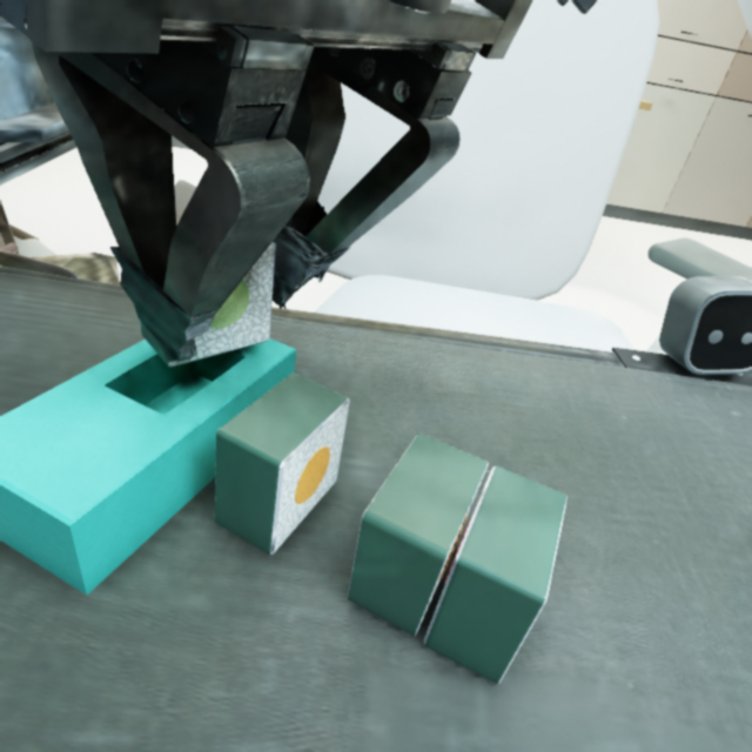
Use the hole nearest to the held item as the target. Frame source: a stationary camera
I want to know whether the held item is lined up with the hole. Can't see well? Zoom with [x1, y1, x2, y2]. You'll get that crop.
[70, 200, 340, 470]
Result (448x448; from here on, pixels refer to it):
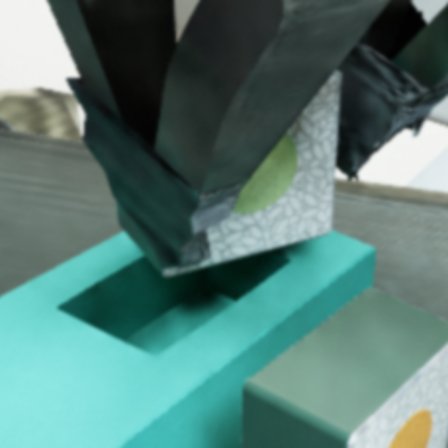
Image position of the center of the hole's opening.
[181, 282]
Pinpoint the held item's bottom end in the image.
[228, 231]
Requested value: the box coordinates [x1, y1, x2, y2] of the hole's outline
[53, 222, 293, 357]
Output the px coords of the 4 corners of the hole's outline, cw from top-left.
[53, 307], [202, 222], [293, 261], [156, 357]
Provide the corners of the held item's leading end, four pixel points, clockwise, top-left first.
[117, 227], [282, 190], [333, 235], [163, 280]
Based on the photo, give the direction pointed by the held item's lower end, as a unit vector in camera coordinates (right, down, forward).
[-0.17, 0.81, 0.56]
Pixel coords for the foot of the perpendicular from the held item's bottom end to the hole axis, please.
[180, 261]
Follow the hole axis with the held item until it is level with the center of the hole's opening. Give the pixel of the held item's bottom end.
[229, 251]
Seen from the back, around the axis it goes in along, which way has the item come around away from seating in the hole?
Clockwise
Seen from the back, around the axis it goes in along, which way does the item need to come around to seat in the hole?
Counterclockwise
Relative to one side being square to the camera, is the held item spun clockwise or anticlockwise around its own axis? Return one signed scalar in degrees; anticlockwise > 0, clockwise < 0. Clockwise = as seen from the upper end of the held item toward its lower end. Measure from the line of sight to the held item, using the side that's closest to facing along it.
27
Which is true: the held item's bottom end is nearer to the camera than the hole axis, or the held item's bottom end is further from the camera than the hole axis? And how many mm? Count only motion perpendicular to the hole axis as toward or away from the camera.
10.8 mm further
